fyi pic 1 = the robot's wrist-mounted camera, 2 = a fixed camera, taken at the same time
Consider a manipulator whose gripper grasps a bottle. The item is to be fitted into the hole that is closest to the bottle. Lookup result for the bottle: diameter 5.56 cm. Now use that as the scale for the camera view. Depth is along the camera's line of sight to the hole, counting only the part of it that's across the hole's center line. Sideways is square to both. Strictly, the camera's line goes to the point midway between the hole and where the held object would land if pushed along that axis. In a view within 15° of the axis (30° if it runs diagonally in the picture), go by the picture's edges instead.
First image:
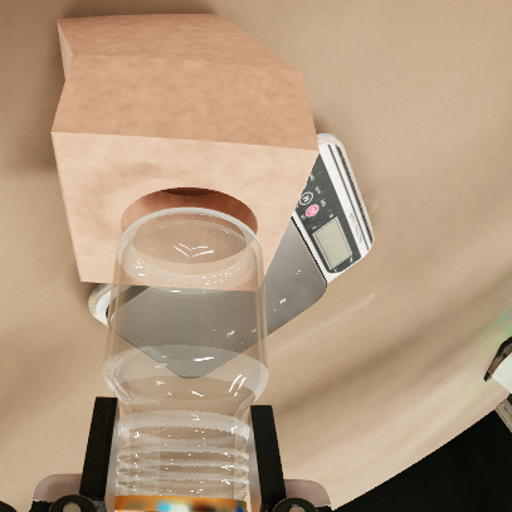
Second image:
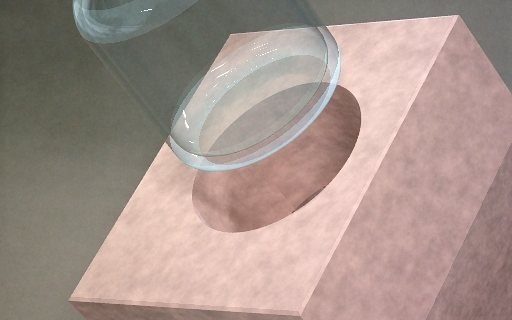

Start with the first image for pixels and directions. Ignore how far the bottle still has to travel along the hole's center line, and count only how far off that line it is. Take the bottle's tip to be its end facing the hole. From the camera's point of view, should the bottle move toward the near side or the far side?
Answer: Toward the far side.
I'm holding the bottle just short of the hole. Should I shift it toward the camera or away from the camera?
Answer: I should shift it away from the camera.
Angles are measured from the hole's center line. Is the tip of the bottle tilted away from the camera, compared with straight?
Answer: Yes
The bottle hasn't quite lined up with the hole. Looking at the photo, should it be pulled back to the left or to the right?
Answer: It should be pulled back to the left.
